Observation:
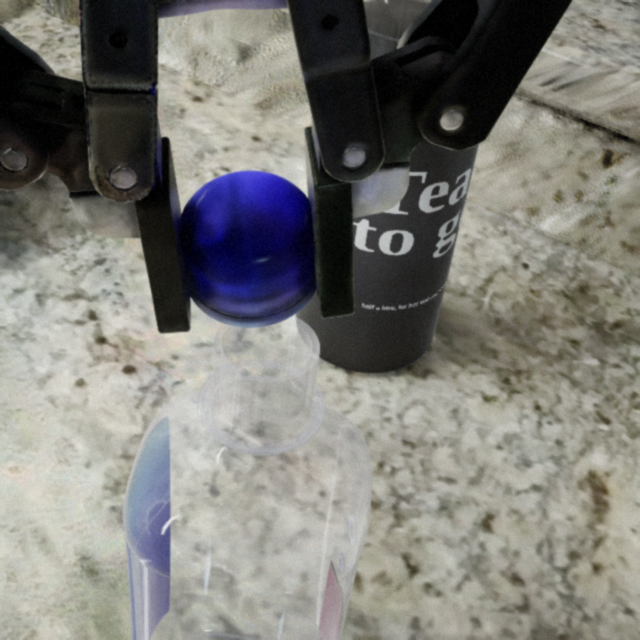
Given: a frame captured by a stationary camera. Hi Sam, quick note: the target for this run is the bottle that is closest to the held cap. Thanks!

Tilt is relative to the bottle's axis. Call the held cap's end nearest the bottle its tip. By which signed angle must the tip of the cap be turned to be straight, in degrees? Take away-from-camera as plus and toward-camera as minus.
-15.4°
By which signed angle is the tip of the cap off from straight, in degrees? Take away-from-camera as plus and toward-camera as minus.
+15.4°
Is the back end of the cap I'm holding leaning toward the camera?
Yes.
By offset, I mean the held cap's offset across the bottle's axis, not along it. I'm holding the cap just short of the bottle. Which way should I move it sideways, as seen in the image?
Right.
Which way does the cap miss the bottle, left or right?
left
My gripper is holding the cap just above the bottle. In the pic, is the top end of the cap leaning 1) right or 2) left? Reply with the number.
2
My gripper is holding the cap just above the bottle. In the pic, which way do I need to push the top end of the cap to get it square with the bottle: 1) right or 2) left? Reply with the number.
1
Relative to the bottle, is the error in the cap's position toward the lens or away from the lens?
Away from the lens
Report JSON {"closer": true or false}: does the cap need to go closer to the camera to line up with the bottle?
{"closer": true}
